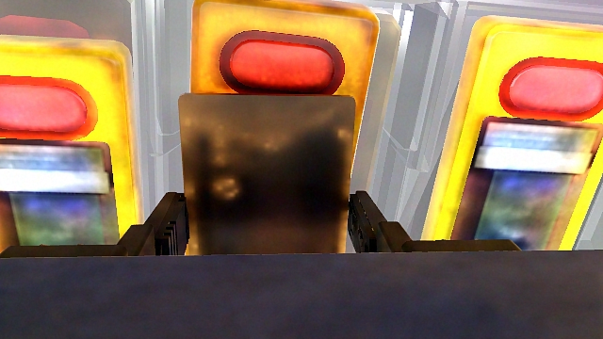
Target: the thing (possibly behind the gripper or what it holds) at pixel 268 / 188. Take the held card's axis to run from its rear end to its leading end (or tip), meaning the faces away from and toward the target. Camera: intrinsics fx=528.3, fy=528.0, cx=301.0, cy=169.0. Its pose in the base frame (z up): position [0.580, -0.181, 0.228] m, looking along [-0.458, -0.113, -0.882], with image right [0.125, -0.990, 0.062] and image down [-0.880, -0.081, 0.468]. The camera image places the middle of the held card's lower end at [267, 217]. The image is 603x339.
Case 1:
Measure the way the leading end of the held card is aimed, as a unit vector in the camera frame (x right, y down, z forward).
[-0.06, -0.40, 0.91]
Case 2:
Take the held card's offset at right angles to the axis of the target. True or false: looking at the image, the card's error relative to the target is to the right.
False
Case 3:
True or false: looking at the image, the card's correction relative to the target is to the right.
True
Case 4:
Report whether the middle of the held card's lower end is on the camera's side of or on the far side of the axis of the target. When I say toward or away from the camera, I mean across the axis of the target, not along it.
far side
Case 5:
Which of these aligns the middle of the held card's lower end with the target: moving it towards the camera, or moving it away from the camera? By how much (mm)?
5.2 mm towards
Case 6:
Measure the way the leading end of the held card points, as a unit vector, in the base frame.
[-0.07, -0.02, -1.00]
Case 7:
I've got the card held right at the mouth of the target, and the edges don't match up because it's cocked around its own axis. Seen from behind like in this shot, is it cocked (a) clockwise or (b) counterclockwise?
b
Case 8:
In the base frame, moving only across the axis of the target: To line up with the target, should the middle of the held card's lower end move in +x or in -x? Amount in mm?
5.3 mm +x
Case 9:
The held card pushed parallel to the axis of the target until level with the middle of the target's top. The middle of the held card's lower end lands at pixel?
[267, 201]
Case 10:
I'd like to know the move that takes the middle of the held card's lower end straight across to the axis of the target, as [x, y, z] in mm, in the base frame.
[5.3, -0.1, 0.0]
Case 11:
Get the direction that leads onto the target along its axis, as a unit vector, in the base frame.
[0.00, 0.00, -1.00]
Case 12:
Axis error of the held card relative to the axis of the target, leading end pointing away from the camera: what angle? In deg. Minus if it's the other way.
4
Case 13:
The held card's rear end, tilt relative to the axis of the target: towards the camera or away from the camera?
towards
